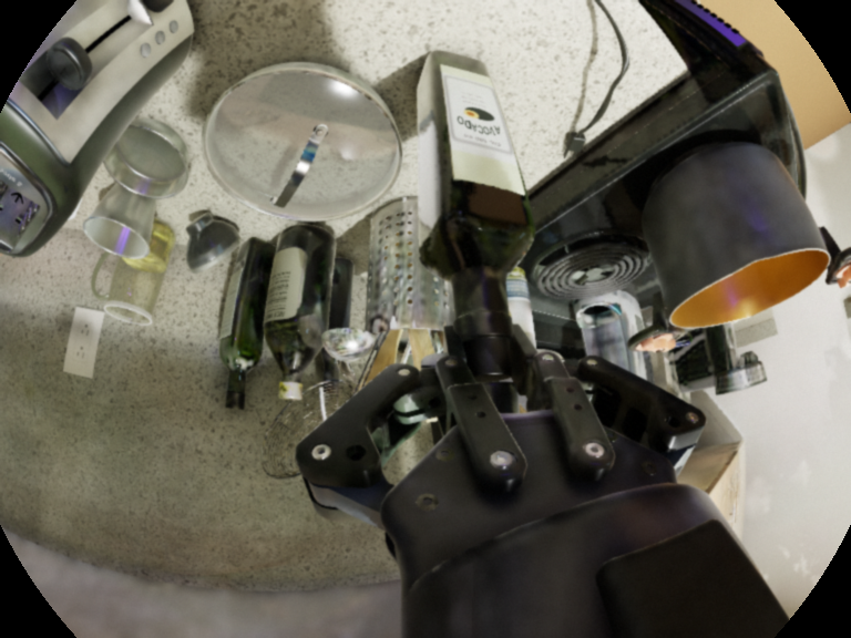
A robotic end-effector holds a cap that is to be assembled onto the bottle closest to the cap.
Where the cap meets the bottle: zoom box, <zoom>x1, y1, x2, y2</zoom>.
<zoom>430, 340, 550, 460</zoom>
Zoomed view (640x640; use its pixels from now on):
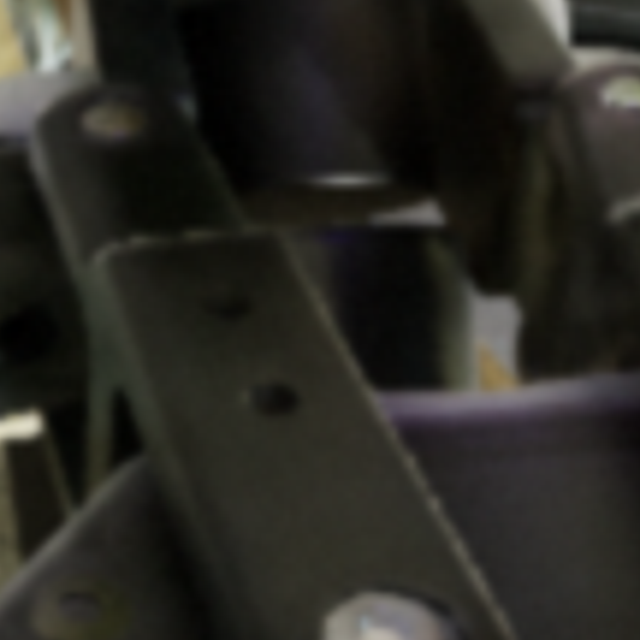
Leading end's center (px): (304, 245)
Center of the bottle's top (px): (304, 207)
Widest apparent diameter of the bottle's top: 269 px
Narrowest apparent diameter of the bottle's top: 41 px
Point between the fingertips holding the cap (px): (269, 4)
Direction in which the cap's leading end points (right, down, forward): [-0.02, -0.94, 0.33]
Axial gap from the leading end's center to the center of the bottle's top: 3.3 mm
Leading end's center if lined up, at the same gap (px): (306, 243)
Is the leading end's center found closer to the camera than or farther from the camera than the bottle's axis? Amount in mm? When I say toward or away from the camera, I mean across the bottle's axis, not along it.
Unclear from this view: probably between 7.0 mm closer and 8.0 mm farther. I'd look again from closer, or from another side.
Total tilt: 0.3 deg
